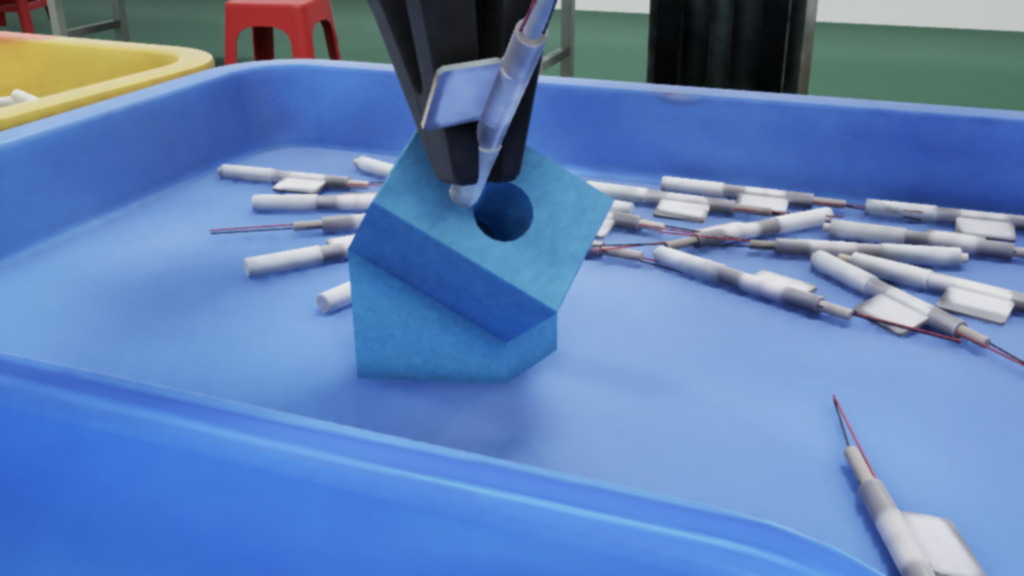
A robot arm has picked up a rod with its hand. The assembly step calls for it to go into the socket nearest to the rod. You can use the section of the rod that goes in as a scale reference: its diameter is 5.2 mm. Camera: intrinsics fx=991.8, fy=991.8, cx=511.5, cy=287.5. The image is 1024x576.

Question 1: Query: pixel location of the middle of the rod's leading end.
[463, 194]
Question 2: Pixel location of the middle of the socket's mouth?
[503, 211]
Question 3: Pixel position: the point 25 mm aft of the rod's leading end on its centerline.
[494, 122]
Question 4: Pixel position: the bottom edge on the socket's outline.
[503, 241]
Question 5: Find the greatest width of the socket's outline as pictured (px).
62 px
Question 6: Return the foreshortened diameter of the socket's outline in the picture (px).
57 px
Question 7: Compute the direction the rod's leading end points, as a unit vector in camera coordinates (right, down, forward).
[-0.22, 0.35, 0.91]
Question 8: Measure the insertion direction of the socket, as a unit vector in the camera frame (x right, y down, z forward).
[-0.28, 0.21, 0.94]
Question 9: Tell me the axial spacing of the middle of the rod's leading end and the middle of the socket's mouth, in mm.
3 mm
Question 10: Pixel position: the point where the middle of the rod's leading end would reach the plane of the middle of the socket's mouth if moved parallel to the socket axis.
[459, 200]
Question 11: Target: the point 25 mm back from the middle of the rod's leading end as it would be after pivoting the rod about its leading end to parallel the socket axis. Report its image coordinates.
[503, 143]
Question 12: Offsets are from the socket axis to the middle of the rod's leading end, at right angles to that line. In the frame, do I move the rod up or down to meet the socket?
down
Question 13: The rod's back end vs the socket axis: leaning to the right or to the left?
left
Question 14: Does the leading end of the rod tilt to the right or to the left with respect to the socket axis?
right
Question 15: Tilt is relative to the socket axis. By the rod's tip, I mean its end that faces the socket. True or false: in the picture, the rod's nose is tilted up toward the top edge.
False
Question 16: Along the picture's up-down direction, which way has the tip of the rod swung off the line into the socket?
Downward
